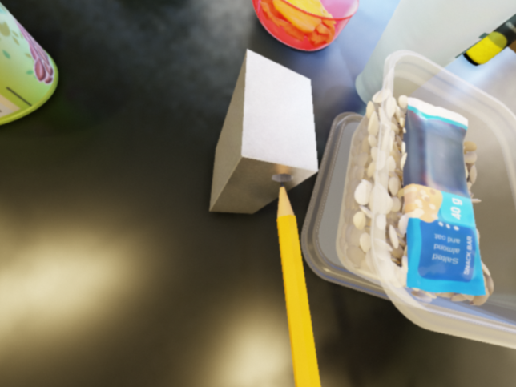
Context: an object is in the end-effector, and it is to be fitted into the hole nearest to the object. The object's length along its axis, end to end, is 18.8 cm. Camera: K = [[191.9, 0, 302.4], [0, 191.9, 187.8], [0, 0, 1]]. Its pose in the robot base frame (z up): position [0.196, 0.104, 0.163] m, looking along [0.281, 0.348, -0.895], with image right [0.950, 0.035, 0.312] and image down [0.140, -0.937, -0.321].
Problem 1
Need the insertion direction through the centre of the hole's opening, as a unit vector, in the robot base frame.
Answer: [-0.09, 1.00, 0.00]
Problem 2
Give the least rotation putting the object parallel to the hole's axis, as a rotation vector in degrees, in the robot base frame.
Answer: [4, 0, -5]
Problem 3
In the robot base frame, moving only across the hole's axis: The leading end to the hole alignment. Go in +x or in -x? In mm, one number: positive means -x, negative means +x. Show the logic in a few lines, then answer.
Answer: Move right ≈ 0.5 mm, along [0.97, 0.09, 0.22]
Move away from the camera ≈ -2.5 mm, along [0.22, 0.02, -0.98]
x: 0.5 × 0.97 + -2.5 × 0.22 = -0.1 mm
Final answer: +0.1
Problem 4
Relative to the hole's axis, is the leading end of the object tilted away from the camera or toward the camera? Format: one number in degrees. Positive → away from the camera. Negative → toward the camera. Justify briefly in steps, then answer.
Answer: Leading end at (281, 181)
50 mm back along its center line: (298, 315)
If it were straight, that would be at (284, 314)
The difference has a component of 2.5 px toward the camera
At about 0.87 px/mm, that's 2.5 / 0.87 = 2.9 mm
Its back end leans asin(2.9 / 50) = 3° that way, so its leading end points away from the camera
Final answer: +3
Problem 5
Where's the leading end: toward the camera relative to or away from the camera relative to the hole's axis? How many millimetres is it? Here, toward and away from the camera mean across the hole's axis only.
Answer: Away, 2.5 mm
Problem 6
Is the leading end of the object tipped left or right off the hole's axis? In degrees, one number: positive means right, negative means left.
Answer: -6
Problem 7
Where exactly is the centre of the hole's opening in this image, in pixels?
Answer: (282, 178)
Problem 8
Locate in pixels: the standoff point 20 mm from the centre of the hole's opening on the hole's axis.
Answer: (283, 225)
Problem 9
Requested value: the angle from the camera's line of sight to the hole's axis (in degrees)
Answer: 68°
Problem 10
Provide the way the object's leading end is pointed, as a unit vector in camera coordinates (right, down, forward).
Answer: [-0.16, -0.92, 0.36]
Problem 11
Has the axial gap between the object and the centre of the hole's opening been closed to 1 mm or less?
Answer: Yes
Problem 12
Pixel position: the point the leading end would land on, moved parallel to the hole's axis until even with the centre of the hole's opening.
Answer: (281, 180)
